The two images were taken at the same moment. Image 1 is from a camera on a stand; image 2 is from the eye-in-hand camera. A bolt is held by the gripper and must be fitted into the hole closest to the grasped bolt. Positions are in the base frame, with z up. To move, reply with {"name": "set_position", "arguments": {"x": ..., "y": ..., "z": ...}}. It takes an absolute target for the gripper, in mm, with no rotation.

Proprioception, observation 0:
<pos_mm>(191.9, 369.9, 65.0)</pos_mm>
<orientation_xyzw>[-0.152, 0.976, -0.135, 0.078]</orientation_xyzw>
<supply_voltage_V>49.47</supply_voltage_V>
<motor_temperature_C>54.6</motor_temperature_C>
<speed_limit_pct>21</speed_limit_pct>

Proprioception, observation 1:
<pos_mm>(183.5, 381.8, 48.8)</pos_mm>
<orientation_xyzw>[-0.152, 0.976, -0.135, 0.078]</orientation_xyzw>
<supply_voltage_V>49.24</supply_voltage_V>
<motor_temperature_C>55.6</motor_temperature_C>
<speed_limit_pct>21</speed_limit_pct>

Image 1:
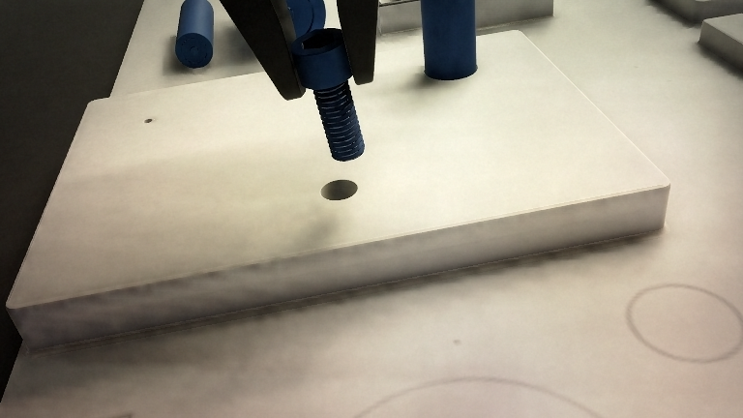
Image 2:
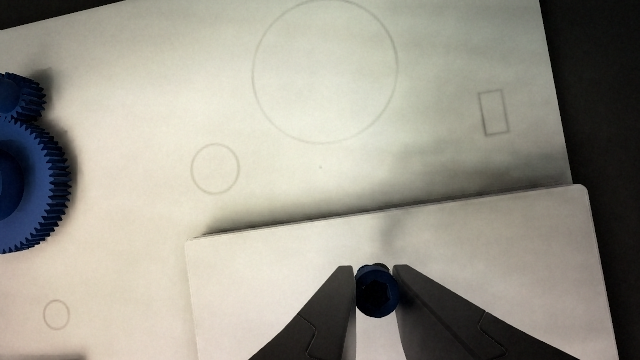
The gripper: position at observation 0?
(191.9, 369.9, 65.0)
